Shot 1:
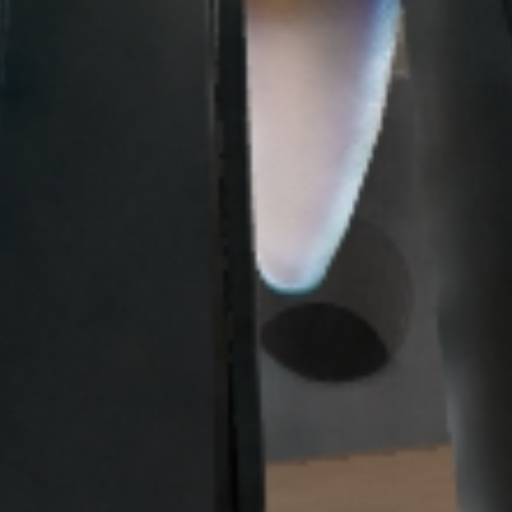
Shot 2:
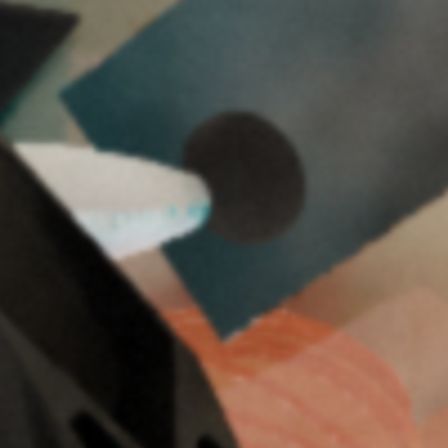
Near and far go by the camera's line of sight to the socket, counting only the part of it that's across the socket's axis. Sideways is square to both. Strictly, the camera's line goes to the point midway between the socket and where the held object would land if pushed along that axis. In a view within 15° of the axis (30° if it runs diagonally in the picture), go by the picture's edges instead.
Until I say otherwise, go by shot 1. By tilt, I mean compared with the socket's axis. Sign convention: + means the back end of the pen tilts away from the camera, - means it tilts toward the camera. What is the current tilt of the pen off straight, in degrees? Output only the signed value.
+13
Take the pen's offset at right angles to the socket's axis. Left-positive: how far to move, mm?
-2.3 mm
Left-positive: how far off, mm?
2.3 mm
